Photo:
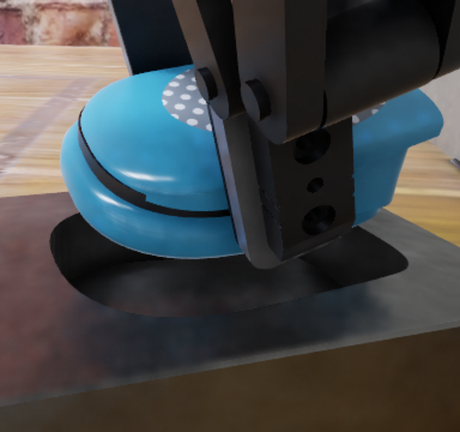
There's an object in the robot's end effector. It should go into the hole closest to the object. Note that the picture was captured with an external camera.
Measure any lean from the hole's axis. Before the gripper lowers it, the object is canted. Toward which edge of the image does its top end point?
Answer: Right

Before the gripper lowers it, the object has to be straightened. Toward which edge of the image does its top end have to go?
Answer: Left

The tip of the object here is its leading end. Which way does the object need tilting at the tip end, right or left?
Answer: Right

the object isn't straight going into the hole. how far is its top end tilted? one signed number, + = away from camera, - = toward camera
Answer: -12.2°

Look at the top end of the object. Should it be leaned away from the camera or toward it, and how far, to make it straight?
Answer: Away from the camera, 12.2 degrees

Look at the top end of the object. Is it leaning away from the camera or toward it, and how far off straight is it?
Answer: Toward the camera, 12.2 degrees

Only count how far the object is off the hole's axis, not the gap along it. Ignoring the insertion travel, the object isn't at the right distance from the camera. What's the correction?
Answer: Bring it closer to the camera.

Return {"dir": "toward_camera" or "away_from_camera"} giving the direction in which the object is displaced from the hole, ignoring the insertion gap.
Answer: {"dir": "away_from_camera"}

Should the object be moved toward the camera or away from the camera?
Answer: toward the camera

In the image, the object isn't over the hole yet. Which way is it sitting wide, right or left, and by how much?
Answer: Left, 1.6 mm

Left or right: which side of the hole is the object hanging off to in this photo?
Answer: left

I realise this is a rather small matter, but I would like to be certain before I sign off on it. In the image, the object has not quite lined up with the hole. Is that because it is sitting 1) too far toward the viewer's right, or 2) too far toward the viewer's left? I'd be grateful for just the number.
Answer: 2
